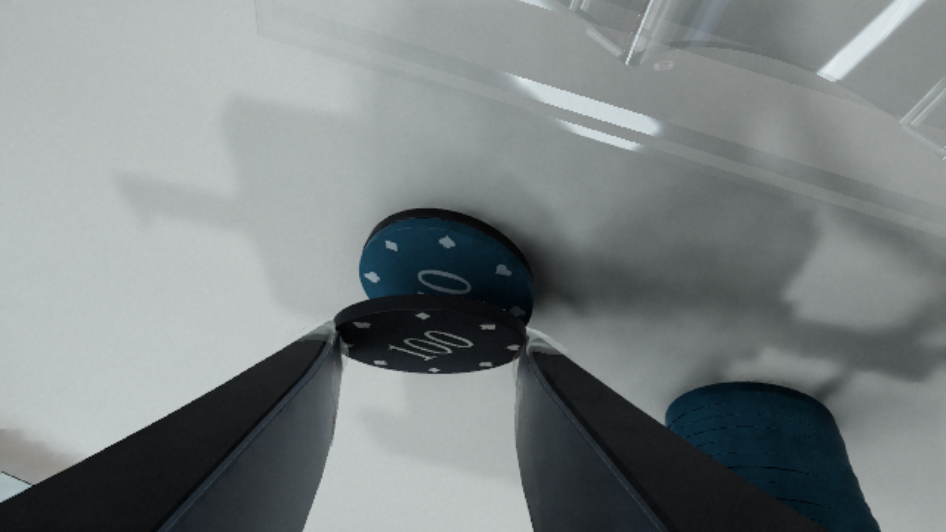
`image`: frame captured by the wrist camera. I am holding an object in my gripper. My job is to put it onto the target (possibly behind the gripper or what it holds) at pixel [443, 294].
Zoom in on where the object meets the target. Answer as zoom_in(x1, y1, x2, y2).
zoom_in(280, 140, 650, 510)
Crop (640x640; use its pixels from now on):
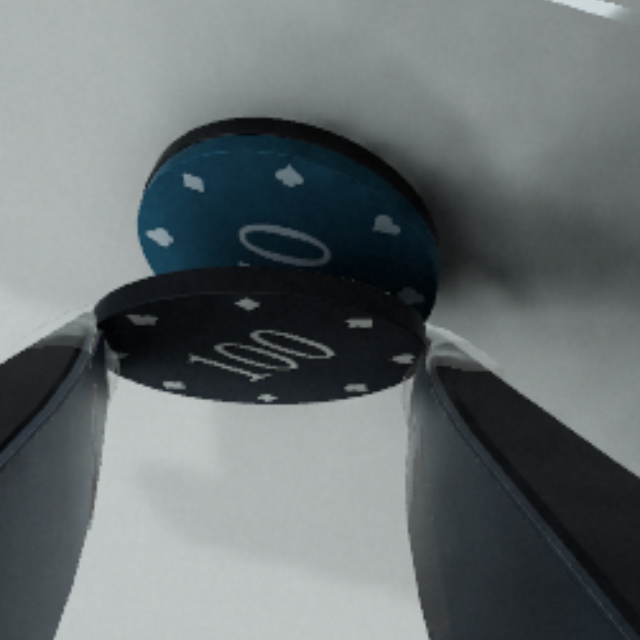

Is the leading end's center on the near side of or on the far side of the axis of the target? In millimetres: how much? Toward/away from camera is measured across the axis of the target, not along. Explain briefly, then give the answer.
Leading end at [260, 332], target at [283, 266]
Gap along the axis ≈ 11.4 mm
Pushed straight on, it lands at [286, 259]
Its miss has a component of 7.9 px to the near side
Scale that way ≈ 5.0 px/mm
Offset = 7.9 / 5.0 = 1.6 mm
Answer: 1.6 mm to the near side

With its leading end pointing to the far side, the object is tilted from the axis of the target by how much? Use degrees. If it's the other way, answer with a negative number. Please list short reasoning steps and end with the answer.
If it were straight, the object would be seen about 56° from end-on
It's seen about 70° from end-on
Its tail end leans 70 - 56 = 14° to the far side, so its leading end points to the near side
Answer: -14

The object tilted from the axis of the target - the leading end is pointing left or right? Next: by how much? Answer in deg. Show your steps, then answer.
Leading end at [260, 332]
10 mm back along its center line: [255, 418]
If it were straight, that would be at [234, 405]
The difference has a component of 24.7 px right
At about 9.07 px/mm, that's 24.7 / 9.07 = 2.7 mm
Its tail end leans asin(2.7 / 10) = 16° that way, so its leading end points left
Answer: 16° left
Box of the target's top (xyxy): [135, 151, 437, 360]
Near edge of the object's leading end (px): [295, 268]
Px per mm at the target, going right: 8.0
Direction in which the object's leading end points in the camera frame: [0.02, -0.89, 0.45]
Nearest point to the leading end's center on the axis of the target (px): [257, 340]
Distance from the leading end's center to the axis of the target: 1.6 mm
